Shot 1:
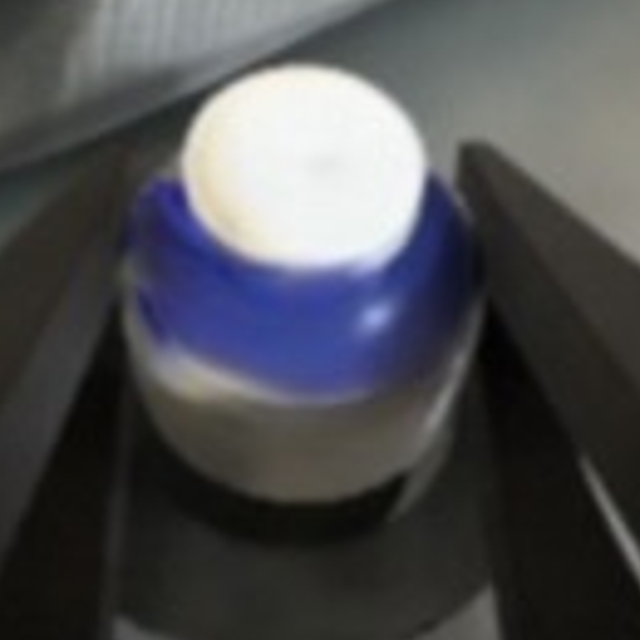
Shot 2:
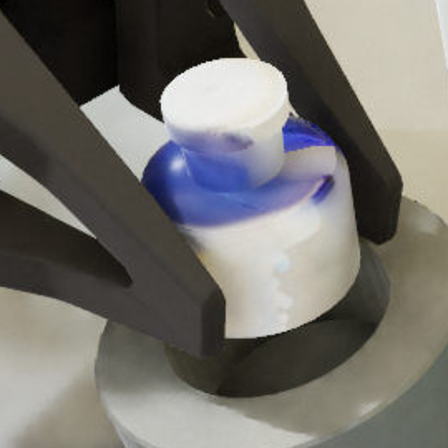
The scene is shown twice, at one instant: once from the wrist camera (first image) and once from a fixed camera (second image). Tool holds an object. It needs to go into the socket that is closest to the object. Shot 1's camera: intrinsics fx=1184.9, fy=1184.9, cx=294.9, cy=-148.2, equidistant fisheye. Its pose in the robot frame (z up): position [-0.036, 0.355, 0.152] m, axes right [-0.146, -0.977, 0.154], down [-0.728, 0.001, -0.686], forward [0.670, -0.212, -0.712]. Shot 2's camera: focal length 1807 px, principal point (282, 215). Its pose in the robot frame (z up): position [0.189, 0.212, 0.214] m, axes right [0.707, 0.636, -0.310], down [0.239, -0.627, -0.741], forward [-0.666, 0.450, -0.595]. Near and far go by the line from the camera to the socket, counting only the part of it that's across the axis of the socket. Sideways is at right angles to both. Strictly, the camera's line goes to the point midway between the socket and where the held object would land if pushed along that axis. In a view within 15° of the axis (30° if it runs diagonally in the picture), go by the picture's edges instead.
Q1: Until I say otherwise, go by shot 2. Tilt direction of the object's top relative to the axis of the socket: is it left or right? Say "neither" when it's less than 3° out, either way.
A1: Right
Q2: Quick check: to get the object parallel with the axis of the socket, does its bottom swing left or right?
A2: Right
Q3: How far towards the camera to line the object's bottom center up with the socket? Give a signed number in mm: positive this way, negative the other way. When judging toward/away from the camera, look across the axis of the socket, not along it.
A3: 0
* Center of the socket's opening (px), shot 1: (285, 376)
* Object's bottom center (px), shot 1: (299, 348)
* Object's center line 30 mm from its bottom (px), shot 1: (309, 182)
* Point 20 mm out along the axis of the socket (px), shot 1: (318, 308)
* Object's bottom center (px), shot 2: (256, 267)
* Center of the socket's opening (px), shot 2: (275, 311)
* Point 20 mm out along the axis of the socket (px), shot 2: (234, 218)
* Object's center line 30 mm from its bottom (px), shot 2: (223, 111)
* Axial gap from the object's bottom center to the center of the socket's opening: 9 mm
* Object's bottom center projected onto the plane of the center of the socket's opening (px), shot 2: (275, 310)
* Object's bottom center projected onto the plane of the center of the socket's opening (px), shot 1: (284, 377)
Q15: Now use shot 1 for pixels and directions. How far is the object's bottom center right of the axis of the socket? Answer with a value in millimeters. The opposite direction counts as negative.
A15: 0
